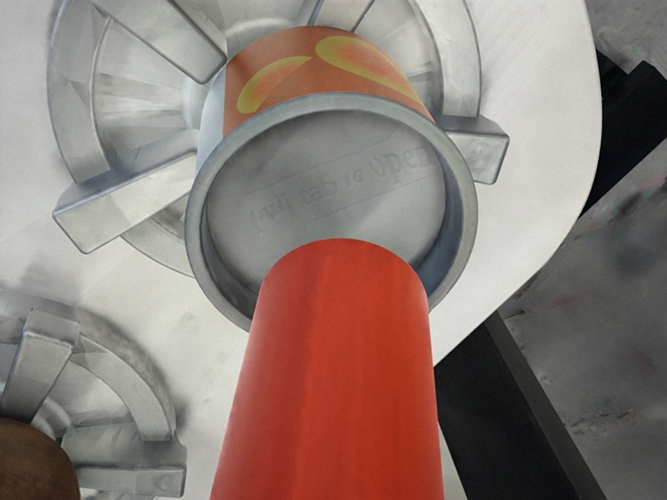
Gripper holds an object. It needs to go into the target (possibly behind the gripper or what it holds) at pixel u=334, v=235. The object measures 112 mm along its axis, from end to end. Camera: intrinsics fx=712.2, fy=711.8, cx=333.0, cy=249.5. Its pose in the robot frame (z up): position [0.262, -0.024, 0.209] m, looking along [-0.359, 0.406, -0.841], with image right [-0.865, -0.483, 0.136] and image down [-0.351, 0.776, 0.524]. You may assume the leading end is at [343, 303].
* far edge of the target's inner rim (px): [359, 333]
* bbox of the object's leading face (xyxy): [260, 234, 426, 364]
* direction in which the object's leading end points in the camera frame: [0.06, -0.57, 0.82]
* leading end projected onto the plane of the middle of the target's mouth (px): [330, 253]
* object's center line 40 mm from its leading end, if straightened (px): [380, 453]
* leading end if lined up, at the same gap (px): [347, 283]
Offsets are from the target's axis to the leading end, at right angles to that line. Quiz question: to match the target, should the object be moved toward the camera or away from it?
Toward it
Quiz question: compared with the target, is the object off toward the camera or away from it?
Away from it
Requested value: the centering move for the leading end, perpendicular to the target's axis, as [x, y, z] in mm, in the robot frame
[1.6, -4.7, 0.0]
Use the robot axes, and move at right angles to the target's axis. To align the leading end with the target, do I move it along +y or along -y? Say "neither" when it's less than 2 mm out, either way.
-y
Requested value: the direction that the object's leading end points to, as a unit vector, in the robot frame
[-0.15, -0.13, -0.98]
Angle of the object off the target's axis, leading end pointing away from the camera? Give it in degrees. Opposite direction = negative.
0
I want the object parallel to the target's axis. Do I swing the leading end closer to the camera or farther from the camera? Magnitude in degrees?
0°
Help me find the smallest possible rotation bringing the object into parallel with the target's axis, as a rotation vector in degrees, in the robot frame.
[8, -9, 0]
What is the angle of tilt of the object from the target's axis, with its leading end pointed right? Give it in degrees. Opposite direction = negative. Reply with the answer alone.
12
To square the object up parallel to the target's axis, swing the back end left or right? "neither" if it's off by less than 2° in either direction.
right
